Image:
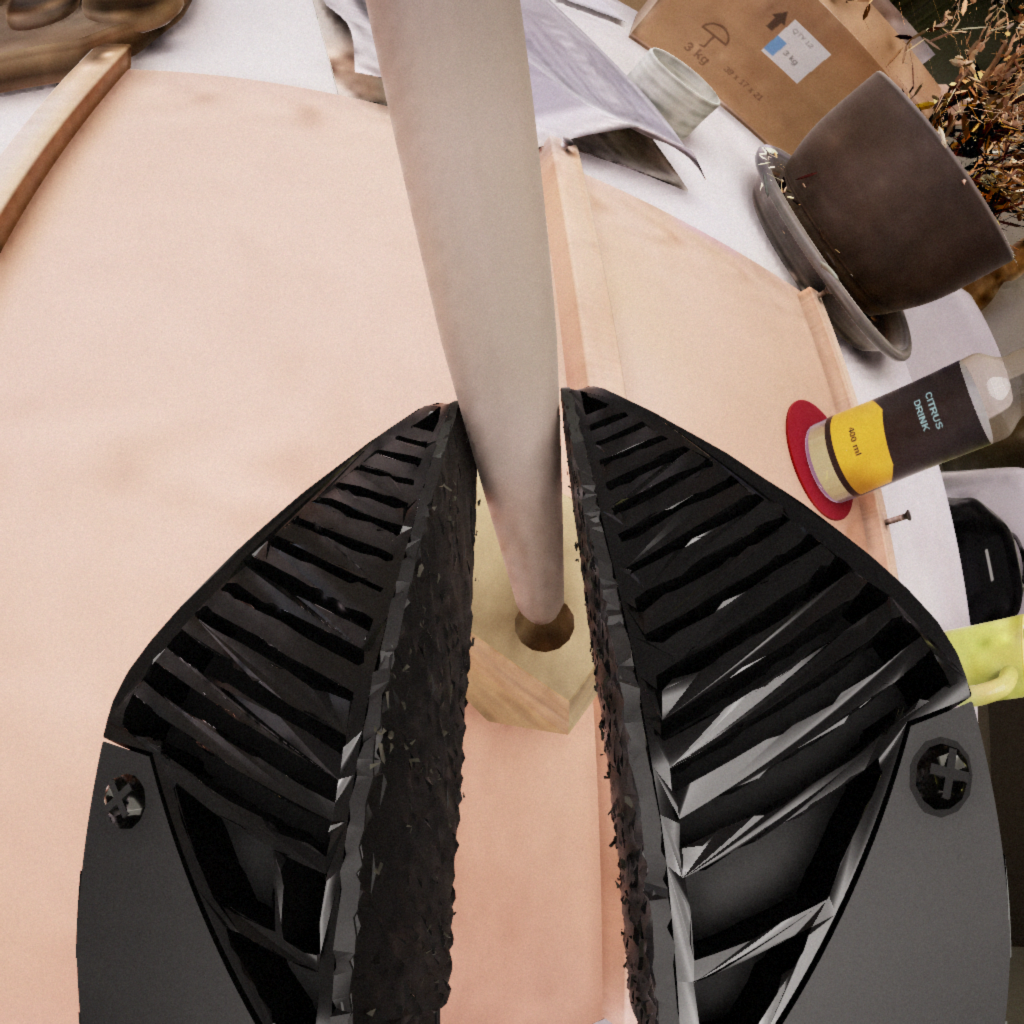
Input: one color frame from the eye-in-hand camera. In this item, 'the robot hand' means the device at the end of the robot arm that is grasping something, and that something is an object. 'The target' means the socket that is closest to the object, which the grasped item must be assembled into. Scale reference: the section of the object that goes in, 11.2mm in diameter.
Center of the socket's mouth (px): [544, 623]
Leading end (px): [541, 610]
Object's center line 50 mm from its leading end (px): [509, 394]
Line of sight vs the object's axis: 30°
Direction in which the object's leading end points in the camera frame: [0.12, 0.65, 0.75]
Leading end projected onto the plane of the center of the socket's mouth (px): [543, 622]
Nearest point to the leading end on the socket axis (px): [543, 611]
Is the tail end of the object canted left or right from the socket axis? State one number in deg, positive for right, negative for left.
-1
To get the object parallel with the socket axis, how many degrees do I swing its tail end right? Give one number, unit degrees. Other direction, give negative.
1
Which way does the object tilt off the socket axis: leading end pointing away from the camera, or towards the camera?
Towards
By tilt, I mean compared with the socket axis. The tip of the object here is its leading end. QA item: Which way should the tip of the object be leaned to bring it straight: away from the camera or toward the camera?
The tip should be leaned 8° away from the camera.
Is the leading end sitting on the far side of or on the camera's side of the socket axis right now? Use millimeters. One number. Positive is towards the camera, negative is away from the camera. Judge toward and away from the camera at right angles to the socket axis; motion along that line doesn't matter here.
0
